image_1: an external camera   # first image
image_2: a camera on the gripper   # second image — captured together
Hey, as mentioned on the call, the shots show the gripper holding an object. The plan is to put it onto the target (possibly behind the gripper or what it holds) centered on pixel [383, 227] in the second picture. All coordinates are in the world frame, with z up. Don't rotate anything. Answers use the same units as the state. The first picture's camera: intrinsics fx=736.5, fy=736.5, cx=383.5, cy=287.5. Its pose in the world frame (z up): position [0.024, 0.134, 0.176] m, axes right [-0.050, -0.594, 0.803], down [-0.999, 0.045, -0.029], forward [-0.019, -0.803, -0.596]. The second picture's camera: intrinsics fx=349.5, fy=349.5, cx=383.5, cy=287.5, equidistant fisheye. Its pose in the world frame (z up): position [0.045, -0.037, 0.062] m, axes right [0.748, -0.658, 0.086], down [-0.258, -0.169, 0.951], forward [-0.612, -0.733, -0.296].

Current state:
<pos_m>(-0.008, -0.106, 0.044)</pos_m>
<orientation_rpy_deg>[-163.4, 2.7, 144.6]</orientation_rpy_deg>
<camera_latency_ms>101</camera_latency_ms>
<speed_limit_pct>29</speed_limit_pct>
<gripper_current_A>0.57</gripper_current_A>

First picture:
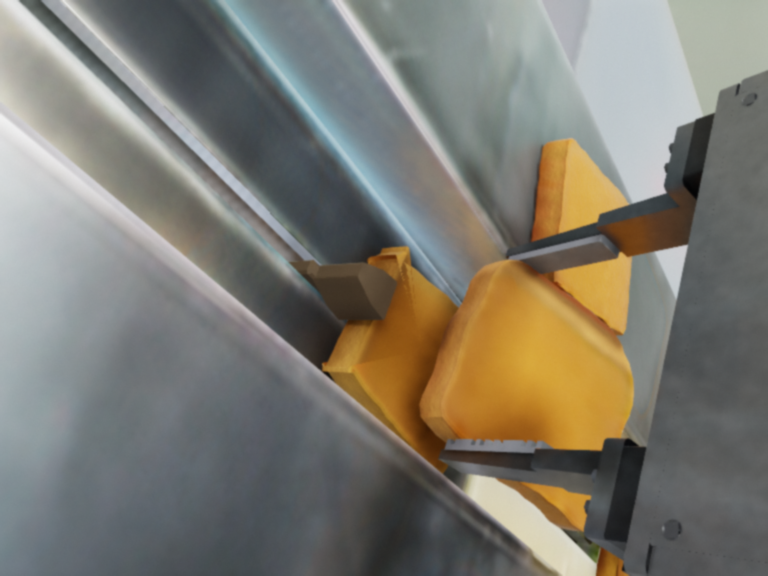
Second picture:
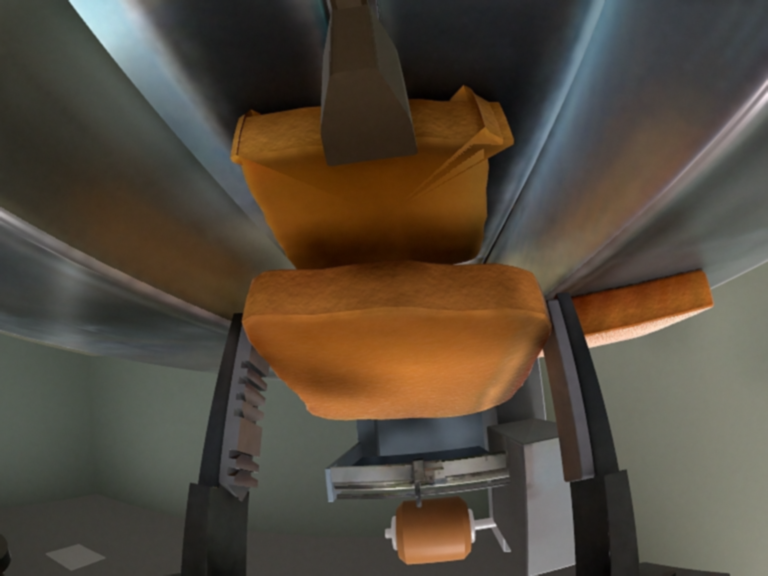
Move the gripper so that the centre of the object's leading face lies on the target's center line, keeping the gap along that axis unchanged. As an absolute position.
(0.006, -0.083, 0.044)

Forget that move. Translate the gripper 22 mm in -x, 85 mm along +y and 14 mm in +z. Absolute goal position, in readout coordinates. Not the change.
(-0.030, -0.021, 0.058)
